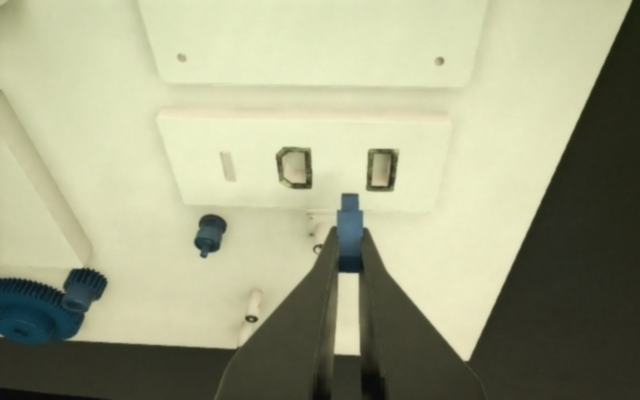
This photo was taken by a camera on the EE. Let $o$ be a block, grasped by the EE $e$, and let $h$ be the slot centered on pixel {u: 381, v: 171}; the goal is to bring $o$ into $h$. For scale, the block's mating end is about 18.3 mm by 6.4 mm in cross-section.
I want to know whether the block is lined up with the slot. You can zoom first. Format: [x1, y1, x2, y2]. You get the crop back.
[270, 140, 450, 320]
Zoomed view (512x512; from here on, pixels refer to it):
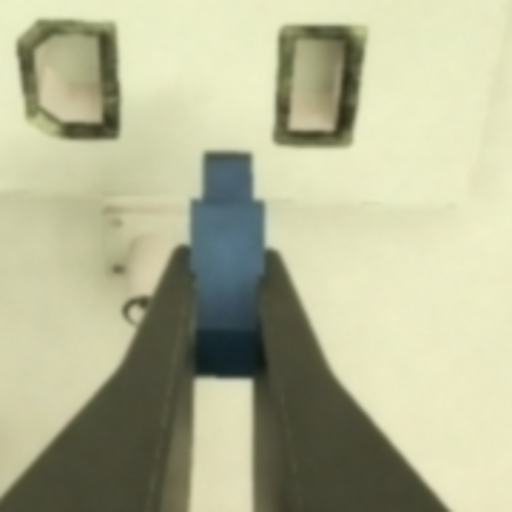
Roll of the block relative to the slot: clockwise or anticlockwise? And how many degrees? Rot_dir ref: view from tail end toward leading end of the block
anticlockwise, 0.1 deg
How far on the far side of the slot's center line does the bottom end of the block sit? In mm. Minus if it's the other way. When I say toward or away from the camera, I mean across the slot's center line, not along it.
-2.5
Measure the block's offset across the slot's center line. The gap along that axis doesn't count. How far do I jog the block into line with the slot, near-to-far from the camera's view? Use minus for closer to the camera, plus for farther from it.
+2.5 mm
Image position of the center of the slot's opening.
(316, 89)
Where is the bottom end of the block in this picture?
(226, 200)
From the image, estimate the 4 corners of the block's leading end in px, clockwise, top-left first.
(203, 151), (252, 152), (247, 245), (201, 244)
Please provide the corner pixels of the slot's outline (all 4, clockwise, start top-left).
(295, 37), (347, 39), (336, 137), (287, 135)
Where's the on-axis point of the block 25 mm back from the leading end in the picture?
(225, 348)
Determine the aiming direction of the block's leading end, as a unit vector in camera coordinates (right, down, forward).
[0.05, -0.71, 0.70]
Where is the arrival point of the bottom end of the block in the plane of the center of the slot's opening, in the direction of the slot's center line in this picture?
(230, 77)
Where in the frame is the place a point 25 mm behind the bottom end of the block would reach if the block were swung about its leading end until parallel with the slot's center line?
(221, 349)
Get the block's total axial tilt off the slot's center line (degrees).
1.1 deg
